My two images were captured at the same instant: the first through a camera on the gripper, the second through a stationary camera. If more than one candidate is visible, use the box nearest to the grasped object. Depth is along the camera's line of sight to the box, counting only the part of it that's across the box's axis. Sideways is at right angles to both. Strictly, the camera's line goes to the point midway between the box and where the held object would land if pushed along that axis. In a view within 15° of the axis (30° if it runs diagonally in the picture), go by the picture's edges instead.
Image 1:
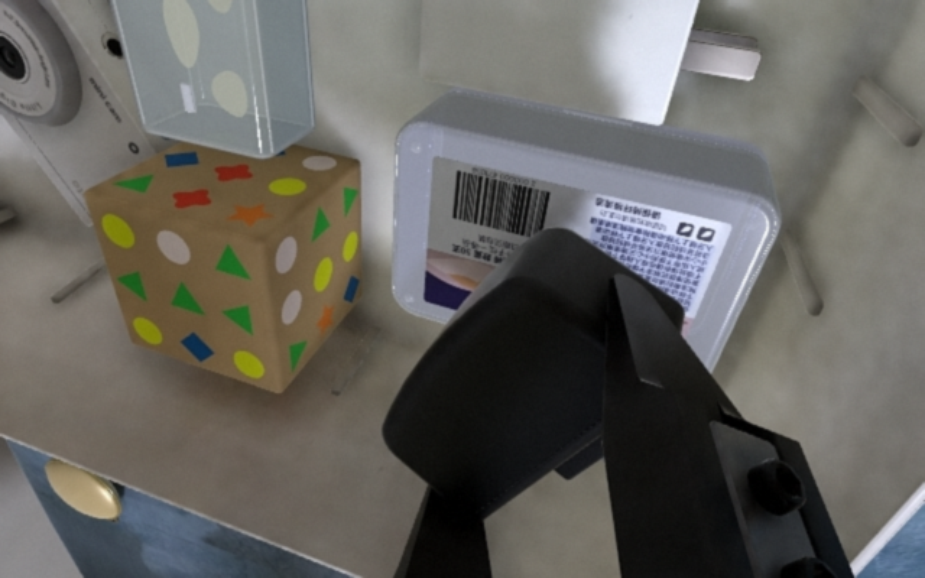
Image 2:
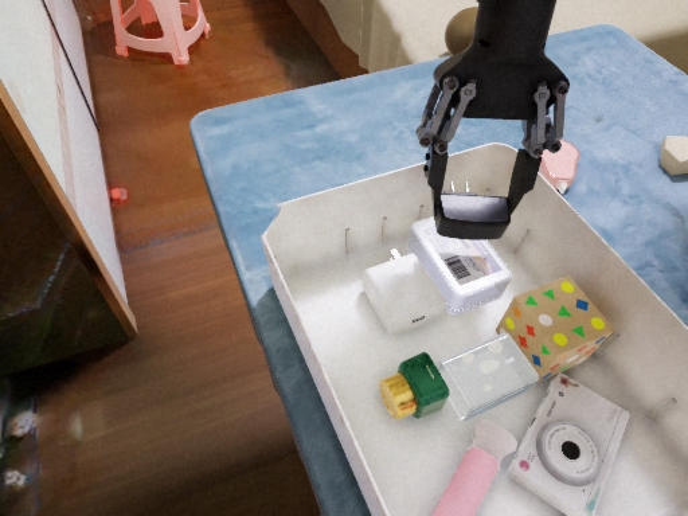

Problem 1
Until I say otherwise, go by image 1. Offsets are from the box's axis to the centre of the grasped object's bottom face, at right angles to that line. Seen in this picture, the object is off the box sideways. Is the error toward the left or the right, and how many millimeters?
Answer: Toward the right, 0.6 mm
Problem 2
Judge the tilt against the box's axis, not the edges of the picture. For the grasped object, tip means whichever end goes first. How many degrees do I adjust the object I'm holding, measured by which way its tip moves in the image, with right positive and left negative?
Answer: -5°
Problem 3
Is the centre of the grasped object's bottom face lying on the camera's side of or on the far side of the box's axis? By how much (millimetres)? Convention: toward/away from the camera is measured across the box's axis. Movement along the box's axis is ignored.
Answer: camera's side, 0.3 mm
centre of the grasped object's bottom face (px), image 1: (527, 343)
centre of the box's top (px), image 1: (554, 266)
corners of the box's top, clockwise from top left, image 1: (393, 116), (794, 203), (699, 401), (389, 310)
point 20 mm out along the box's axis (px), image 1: (537, 312)
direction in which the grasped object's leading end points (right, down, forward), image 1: [0.39, -0.50, 0.77]
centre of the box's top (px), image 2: (460, 249)
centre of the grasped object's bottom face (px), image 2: (468, 225)
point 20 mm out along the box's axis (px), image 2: (465, 235)
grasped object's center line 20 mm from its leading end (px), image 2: (474, 211)
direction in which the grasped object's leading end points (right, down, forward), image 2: [-0.05, 0.54, 0.84]
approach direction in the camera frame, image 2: [-0.04, 0.60, 0.80]
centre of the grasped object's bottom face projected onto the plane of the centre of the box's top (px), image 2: (459, 248)
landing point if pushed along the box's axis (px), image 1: (557, 266)
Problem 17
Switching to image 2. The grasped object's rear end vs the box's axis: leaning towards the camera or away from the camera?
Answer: towards
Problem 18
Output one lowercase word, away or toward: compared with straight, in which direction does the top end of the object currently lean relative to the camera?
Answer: toward
